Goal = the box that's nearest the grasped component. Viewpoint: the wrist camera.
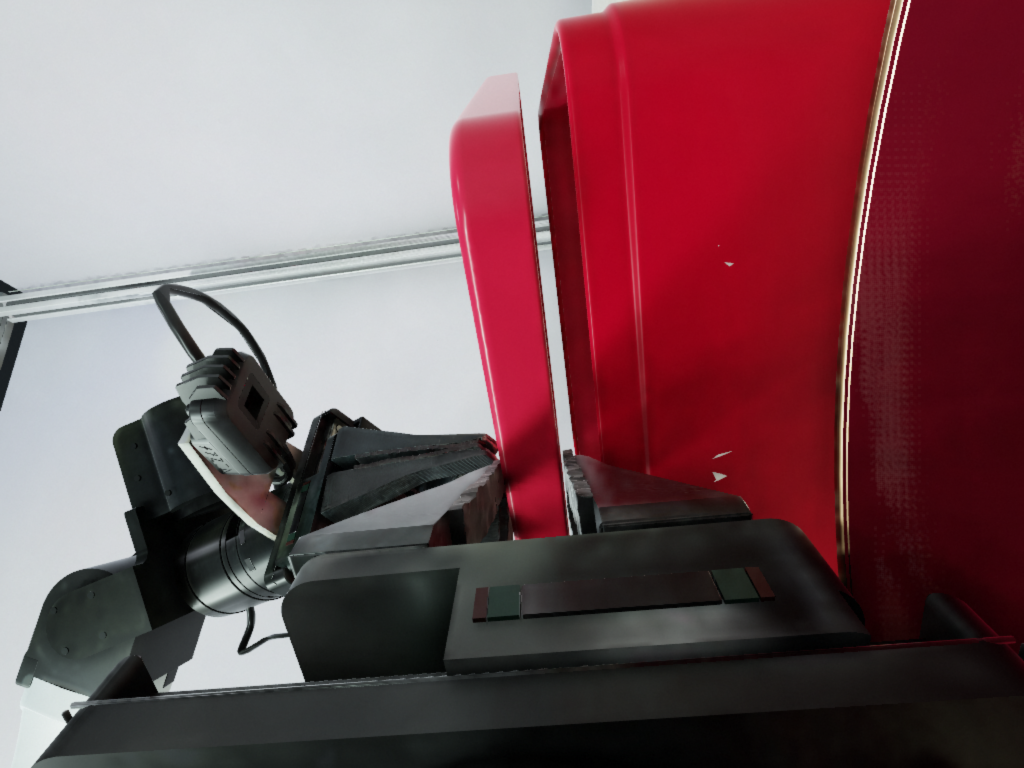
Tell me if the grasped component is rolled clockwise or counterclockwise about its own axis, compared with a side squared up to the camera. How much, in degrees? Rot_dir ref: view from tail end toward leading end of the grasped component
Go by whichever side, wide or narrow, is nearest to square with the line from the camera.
clockwise, 28 degrees
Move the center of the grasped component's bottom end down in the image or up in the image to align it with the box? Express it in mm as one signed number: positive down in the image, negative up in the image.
0.6
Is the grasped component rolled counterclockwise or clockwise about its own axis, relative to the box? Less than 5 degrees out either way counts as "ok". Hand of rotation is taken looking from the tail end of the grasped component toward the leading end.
clockwise
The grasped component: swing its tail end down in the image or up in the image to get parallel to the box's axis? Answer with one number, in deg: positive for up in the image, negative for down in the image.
-1
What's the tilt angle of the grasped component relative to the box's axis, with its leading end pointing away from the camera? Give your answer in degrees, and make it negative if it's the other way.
-1
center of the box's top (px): [570, 343]
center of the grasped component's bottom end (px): [548, 345]
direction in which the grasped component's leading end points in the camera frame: [0.99, -0.11, -0.07]
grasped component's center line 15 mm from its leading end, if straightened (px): [511, 349]
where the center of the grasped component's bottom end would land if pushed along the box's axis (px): [569, 342]
